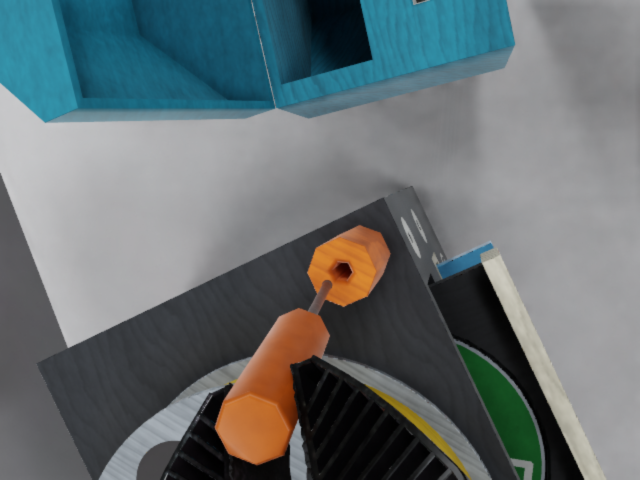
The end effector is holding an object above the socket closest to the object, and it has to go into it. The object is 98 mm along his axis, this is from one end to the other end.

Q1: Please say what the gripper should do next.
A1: Tilt the object's rear end 3° to the left and 6° toward the top of the picture, pivoting on its leading end. Shift the object 4.1 mm to the right and 3.6 mm toward the top of the picture. Then slide it straight in.
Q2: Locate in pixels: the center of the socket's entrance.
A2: [341, 272]
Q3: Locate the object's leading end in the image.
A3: [327, 283]
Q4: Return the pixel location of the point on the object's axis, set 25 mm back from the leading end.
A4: [315, 307]
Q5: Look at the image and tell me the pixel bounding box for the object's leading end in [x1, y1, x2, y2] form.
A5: [322, 278, 333, 288]
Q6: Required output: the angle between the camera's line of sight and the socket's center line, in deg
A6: 14°
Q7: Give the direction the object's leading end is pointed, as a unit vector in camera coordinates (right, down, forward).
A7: [0.15, -0.21, 0.97]
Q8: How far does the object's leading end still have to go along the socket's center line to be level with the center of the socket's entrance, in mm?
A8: Can't tell exactly from nearly end-on: about 0 to 12 mm. A side view would settle it.
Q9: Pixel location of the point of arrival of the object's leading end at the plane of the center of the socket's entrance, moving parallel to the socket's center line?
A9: [329, 282]
